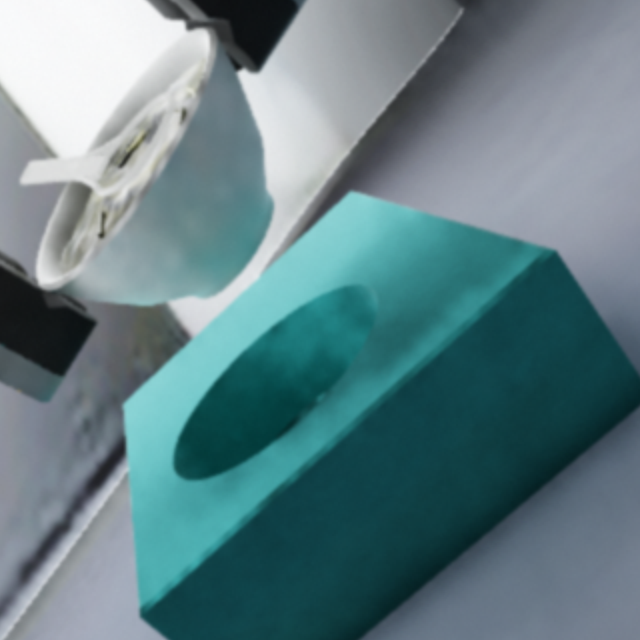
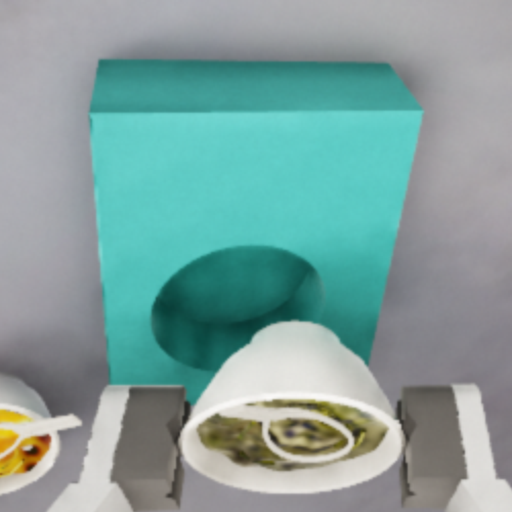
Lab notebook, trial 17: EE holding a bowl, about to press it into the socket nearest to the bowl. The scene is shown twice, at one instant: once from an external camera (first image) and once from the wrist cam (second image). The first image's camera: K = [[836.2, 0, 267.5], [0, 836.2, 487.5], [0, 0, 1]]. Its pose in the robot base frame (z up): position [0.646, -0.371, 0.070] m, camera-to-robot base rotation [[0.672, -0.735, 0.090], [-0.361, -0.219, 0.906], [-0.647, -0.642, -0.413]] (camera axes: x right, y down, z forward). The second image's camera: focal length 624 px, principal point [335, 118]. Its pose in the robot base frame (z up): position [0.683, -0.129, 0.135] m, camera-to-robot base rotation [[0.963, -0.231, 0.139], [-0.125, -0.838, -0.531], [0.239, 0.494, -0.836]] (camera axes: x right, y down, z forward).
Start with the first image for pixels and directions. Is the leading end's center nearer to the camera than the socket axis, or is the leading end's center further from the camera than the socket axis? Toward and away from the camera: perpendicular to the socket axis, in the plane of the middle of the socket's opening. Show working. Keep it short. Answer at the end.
The first image: leading end at [231, 245], socket at [269, 379]
The second image: leading end at [295, 346], socket at [241, 312]
Let g be the gap along the axis, d the offset away from the first image's camera, and s the offset to the right in the first image
s ≈ 9.6 mm
In the first image it looks 19.2 mm out along the axis: 0.94 g + 0.33 d - 0.01 s = 19.2
In the second image it looks 9.3 mm out along the axis: 0.73 g - 0.67 d + 0.09 s = 9.3
Solving: g = 18.0 mm, d = 7.1 mm
Answer: Further

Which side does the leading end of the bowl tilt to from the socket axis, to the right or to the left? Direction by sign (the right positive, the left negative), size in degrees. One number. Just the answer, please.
11

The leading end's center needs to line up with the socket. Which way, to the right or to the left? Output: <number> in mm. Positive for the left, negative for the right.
9.6

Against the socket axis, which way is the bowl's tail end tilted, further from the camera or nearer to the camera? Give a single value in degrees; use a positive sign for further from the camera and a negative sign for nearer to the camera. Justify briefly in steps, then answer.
If it were straight, the bowl would be seen about 79° from end-on
It's seen about 69° from end-on
Its tail end leans 79 - 69 = 10° nearer to the camera, so its leading end points further from the camera
Answer: -10
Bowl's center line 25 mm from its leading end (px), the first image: [97, 143]
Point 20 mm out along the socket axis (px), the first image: [183, 286]
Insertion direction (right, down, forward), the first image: [0.65, 0.64, 0.41]
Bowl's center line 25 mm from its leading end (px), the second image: [292, 468]
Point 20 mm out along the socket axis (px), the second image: [251, 381]
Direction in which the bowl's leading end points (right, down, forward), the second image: [-0.02, -0.64, 0.77]
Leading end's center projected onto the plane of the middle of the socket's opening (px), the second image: [281, 286]
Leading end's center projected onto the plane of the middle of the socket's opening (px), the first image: [304, 328]
